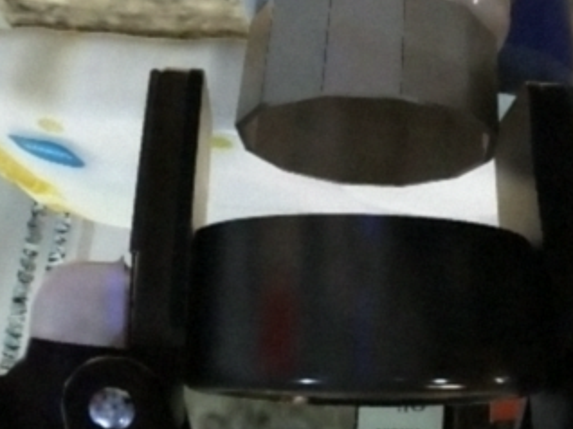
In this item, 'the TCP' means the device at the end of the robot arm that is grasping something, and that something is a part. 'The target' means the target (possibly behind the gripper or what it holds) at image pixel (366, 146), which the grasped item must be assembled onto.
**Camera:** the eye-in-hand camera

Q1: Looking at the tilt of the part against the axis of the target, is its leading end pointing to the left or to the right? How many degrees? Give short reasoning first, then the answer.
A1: Leading end at (358, 248)
20 mm back along its center line: (361, 394)
If it were straight, that would be at (348, 393)
The difference has a component of 13.2 px to the right
At about 8.12 px/mm, that's 13.2 / 8.12 = 1.6 mm
Its tail end leans asin(1.6 / 20) = 5° that way, so its leading end points to the left
Answer: 5° left
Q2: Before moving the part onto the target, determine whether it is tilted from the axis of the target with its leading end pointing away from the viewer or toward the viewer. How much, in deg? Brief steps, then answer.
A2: If it were straight, the part would be seen about 76° from end-on
It's seen about 77° from end-on
Its tail end leans 77 - 76 = 1° away from the viewer, so its leading end points toward the viewer
Answer: 1° toward
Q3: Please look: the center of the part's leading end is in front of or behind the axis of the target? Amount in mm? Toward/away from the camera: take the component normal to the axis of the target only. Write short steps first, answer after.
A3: Leading end at (358, 248), target at (366, 146)
Gap along the axis ≈ 17.7 mm
Pushed straight on, it lands at (366, 128)
Its miss has a component of 17.4 px toward the viewer
Scale that way ≈ 2.52 px/mm
Offset = 17.4 / 2.52 = 6.9 mm
Answer: 6.9 mm in front
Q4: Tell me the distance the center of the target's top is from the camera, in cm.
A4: 12.7 cm
